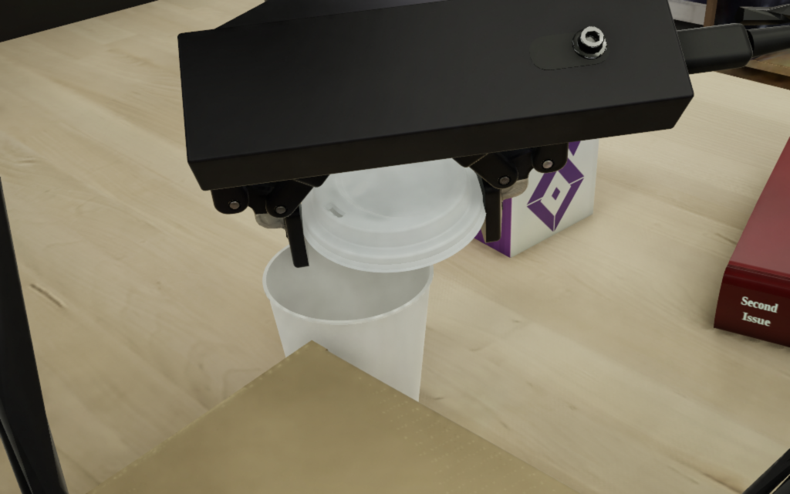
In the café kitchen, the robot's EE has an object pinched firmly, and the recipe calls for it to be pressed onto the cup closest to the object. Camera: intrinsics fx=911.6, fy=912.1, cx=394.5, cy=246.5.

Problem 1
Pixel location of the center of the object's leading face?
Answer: (392, 207)
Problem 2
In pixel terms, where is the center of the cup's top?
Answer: (348, 271)
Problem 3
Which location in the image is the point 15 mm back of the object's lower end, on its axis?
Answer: (390, 180)
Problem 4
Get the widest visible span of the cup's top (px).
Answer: 172 px
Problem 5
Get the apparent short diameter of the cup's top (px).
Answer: 94 px
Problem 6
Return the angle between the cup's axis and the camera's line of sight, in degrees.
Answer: 56°
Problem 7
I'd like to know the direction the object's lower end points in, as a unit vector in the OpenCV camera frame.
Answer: [0.07, 0.73, 0.68]
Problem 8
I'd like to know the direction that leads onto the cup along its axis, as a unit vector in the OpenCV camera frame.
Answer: [0.04, 0.85, 0.53]
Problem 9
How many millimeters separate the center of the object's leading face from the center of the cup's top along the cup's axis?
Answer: 24.4 mm
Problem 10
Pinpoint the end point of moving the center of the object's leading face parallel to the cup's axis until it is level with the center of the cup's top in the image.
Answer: (395, 253)
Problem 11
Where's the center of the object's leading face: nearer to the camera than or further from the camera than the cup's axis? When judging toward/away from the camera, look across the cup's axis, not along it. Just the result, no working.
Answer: Further
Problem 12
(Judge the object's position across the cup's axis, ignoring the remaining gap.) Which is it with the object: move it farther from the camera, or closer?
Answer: Move it closer to the camera, 12.1 mm.
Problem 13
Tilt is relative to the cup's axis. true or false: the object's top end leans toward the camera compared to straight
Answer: true
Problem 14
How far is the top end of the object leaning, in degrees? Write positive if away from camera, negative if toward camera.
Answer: -10°
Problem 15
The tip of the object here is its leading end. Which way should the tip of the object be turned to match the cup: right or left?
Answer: Left
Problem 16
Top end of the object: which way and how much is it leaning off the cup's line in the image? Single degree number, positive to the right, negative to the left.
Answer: -2°
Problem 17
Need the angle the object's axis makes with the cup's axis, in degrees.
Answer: 11°
